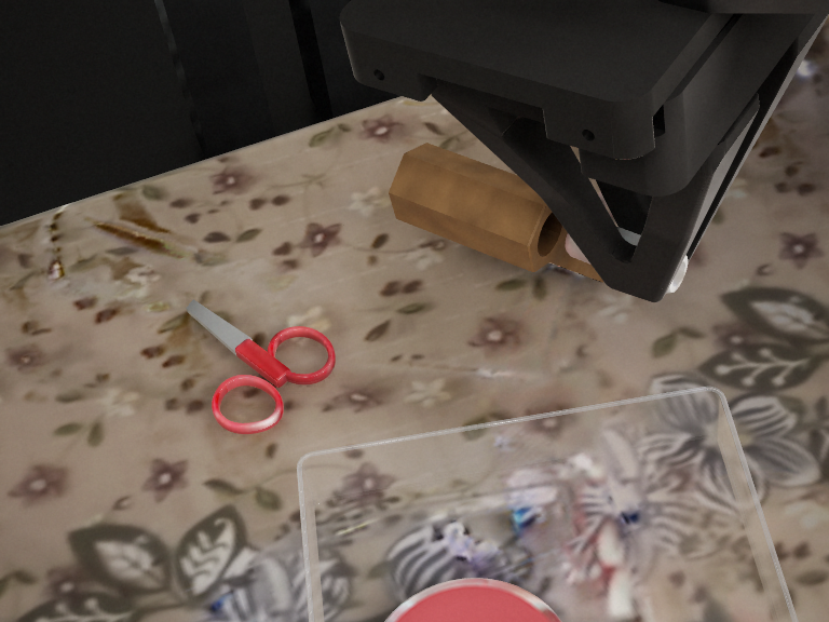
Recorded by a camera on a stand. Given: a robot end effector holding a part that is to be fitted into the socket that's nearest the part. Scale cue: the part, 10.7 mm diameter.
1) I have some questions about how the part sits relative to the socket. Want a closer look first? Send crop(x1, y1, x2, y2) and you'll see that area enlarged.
crop(470, 100, 720, 350)
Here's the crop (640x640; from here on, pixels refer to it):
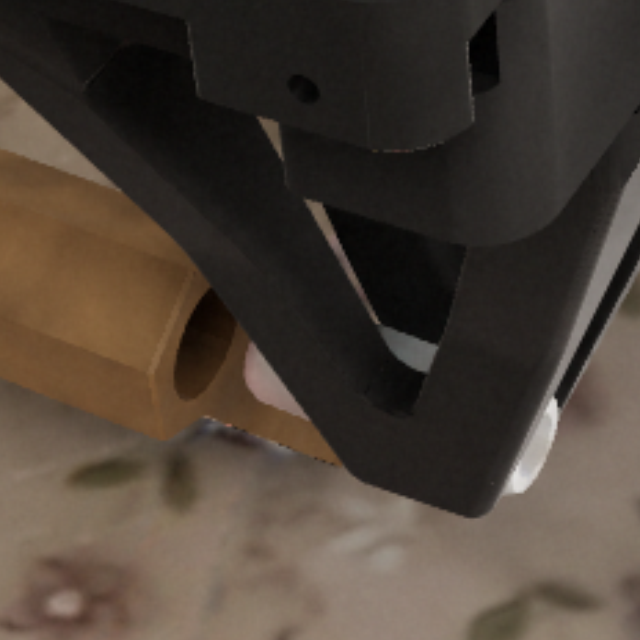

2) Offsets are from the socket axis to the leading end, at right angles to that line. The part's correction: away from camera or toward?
Away from the camera.

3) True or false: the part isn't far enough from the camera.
True

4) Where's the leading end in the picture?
(268, 343)

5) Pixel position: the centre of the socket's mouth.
(206, 340)

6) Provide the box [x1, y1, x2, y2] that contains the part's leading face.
[239, 290, 296, 396]

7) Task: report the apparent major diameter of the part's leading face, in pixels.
113 px

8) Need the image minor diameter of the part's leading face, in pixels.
41 px

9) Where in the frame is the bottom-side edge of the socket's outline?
(183, 401)

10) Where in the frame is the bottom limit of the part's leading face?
(247, 396)

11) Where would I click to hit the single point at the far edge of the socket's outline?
(229, 348)

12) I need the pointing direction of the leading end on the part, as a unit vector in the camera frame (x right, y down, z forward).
[-0.83, -0.36, 0.44]

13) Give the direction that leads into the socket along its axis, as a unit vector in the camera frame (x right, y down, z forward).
[-0.83, -0.35, 0.44]

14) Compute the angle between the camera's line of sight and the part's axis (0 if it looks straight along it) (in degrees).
68.6°

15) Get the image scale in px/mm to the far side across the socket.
3.9

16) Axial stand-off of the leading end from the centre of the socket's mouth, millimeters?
6.5 mm

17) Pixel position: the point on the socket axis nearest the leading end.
(265, 362)

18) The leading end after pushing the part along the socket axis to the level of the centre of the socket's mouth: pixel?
(209, 321)

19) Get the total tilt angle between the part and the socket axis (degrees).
0.5°
